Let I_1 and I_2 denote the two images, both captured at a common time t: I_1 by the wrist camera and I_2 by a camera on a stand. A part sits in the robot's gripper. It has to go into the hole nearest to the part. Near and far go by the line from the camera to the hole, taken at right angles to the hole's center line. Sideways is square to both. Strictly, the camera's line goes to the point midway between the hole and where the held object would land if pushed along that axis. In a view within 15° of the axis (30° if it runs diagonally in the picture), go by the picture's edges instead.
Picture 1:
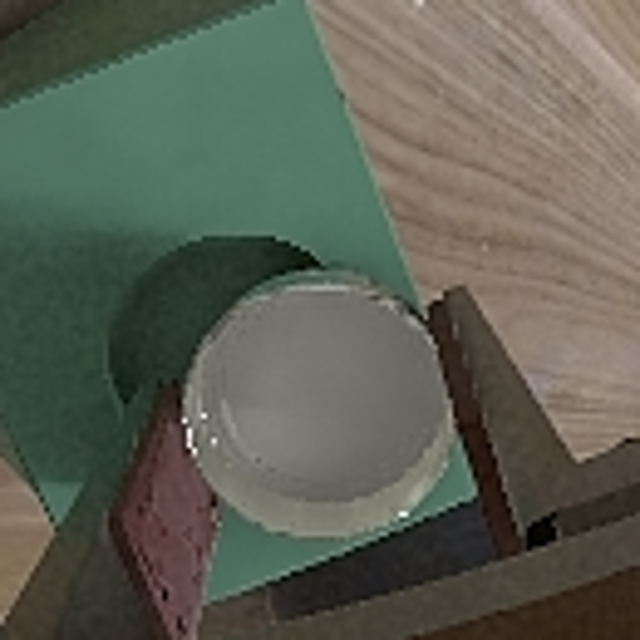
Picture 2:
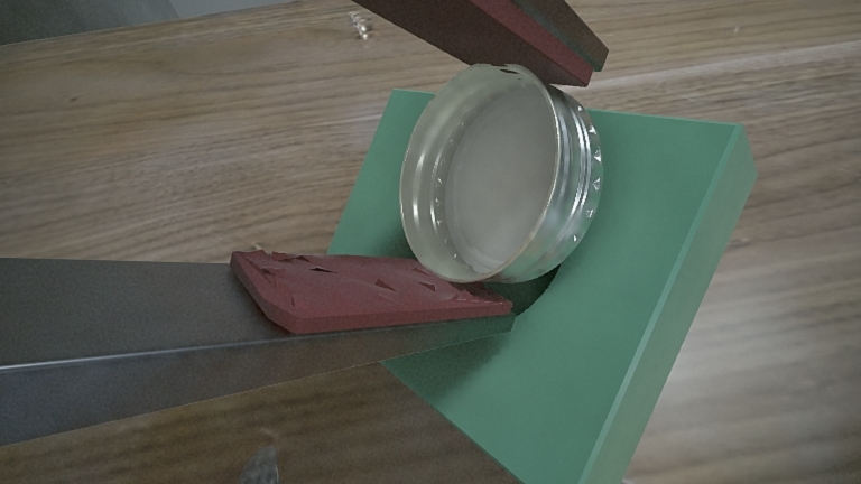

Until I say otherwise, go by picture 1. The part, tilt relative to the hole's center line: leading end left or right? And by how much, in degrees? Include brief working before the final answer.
Leading end at (323, 389)
10 mm back along its center line: (320, 409)
If it were straight, that would be at (334, 411)
The difference has a component of 12.7 px left
At about 7.01 px/mm, that's 12.7 / 7.01 = 1.8 mm
Its back end leans asin(1.8 / 10) = 10° that way, so its leading end points right
Final answer: 10 degrees right

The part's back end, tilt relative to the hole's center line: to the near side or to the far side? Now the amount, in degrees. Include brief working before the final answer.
Leading end at (323, 389)
10 mm back along its center line: (320, 409)
If it were straight, that would be at (334, 411)
The difference has a component of 6.2 px to the near side
At about 6.38 px/mm, that's 6.2 / 6.38 = 1.0 mm
Its back end leans asin(1.0 / 10) = 6° that way, so its leading end points to the far side
Final answer: 6 degrees to the near side

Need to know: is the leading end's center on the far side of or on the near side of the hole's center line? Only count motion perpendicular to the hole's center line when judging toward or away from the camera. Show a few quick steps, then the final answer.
Picture 1: leading end at (323, 389), hole at (236, 362)
Picture 2: leading end at (513, 185), hole at (478, 232)
Let g be the gap along the axis, d the offset away from picture 1's camera, and s the offset to the right in picture 1
s ≈ 11.0 mm
In picture 1 it looks 7.2 mm out along the axis: 0.31 g + 0.94 d - 0.1 s = 7.2
In picture 2 it looks -2.5 mm out along the axis: 0.61 g - 0.79 d = -2.5
Solving: g = 5.1 mm, d = 7.1 mm
Final answer: far side

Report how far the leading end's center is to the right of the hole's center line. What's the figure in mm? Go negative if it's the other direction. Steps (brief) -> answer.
Leading end at (323, 389), hole at (236, 362)
Gap along the axis ≈ 5.1 mm
Pushed straight in, it lands at (318, 378)
Its miss has a component of 71.0 px right
Scale that way ≈ 6.43 px/mm
Offset = 71.0 / 6.43 = 11.0 mm
Final answer: +11.0
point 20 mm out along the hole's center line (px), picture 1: (248, 406)
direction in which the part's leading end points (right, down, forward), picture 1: [0.09, 0.02, 1.00]
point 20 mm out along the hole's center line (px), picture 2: (417, 205)
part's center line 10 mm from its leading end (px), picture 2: (478, 176)
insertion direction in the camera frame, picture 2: [0.65, 0.23, 0.73]
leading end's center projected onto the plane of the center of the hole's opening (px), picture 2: (526, 194)
